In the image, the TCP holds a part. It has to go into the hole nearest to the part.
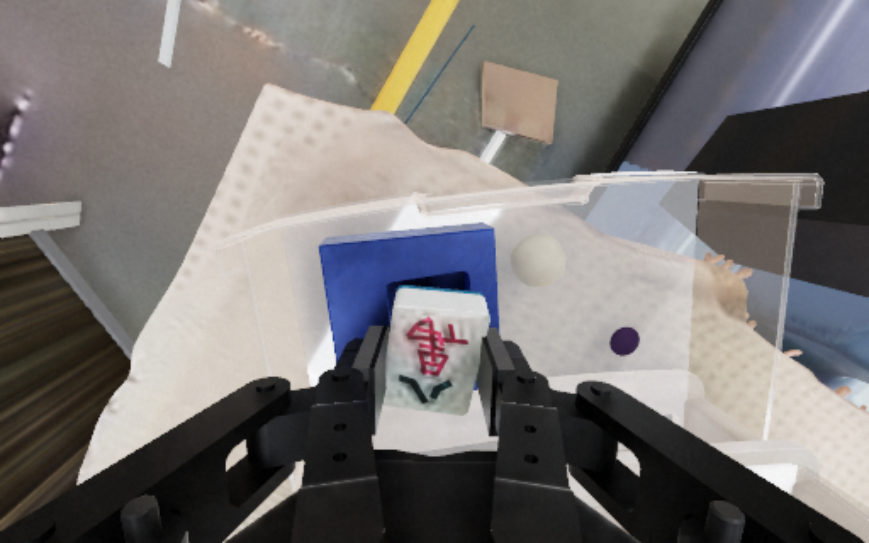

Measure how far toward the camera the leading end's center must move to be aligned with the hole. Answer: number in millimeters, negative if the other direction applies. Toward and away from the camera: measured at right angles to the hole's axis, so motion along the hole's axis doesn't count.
0.2

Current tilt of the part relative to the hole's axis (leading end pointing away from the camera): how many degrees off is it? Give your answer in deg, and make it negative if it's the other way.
-7

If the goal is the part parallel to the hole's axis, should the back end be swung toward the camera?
Yes

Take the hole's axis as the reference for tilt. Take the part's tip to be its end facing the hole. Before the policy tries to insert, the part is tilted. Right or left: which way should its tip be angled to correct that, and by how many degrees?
Left, 8 degrees

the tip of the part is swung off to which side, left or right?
right

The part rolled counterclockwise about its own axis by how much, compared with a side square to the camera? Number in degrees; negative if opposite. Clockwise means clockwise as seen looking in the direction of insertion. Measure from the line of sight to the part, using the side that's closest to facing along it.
-9

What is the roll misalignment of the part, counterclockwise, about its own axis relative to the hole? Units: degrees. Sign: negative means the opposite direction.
-13

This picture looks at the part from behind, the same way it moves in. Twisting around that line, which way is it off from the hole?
Clockwise.
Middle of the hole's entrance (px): [431, 327]
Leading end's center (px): [432, 335]
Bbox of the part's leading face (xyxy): [384, 279, 485, 386]
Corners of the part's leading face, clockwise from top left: [397, 279], [485, 292], [464, 386], [384, 376]
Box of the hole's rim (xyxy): [384, 270, 475, 381]
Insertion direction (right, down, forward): [-0.10, -0.23, 0.97]
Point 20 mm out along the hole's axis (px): [437, 346]
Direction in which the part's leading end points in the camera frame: [0.00, -0.37, 0.93]
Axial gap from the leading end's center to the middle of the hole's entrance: 9.0 mm
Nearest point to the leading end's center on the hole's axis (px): [434, 334]
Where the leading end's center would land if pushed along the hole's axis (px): [430, 327]
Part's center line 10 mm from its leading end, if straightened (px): [435, 345]
